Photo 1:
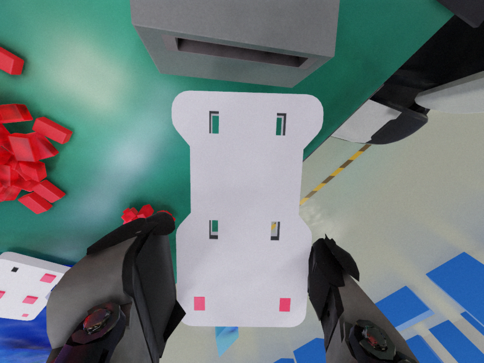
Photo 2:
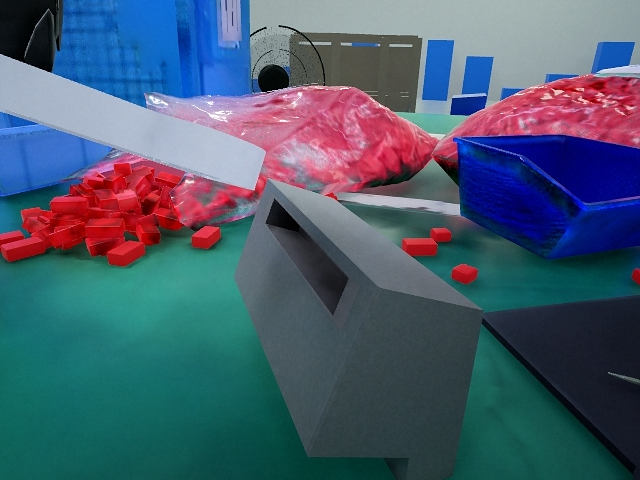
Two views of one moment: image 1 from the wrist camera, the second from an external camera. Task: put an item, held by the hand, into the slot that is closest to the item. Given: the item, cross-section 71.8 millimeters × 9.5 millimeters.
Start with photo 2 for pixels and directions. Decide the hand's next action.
Twist the item 12 degrees clockwise, as seen from its tail end. Shift the item 17.5 mm toward the bottom of the picture and 2.0 mm further from the camera. Then guide it straight in.
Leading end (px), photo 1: (248, 96)
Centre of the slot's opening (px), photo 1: (245, 54)
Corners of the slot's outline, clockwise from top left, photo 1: (174, 37), (308, 58), (298, 67), (178, 50)
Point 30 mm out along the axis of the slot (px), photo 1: (244, 110)
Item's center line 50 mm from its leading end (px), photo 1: (245, 195)
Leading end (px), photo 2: (232, 168)
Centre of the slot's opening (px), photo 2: (297, 244)
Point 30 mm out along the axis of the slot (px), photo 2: (208, 222)
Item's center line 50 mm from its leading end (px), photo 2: (41, 102)
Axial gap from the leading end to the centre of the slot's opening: 27.7 mm
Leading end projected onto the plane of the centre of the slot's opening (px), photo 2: (314, 193)
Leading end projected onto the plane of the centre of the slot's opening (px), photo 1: (249, 32)
